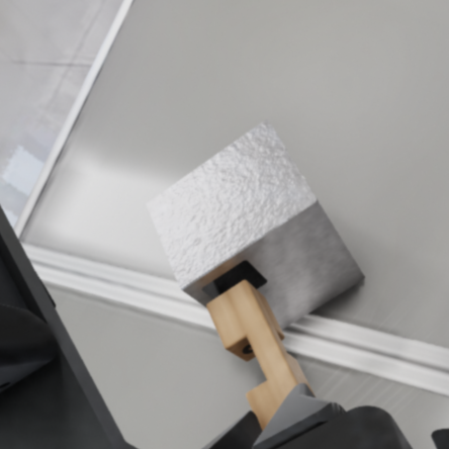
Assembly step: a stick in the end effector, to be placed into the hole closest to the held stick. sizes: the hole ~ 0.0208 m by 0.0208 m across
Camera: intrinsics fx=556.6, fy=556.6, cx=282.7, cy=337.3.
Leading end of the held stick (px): (235, 299)
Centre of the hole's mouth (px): (235, 285)
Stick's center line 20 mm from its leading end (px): (254, 340)
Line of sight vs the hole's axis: 56°
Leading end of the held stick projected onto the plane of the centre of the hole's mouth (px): (232, 293)
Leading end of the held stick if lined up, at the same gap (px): (238, 292)

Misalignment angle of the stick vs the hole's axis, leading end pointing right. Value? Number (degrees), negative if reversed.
-1

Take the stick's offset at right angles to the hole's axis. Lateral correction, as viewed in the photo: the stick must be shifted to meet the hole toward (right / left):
Right

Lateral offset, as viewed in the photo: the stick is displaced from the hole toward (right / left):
Left

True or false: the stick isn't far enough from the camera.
False

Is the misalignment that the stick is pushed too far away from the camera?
Yes
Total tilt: 1°
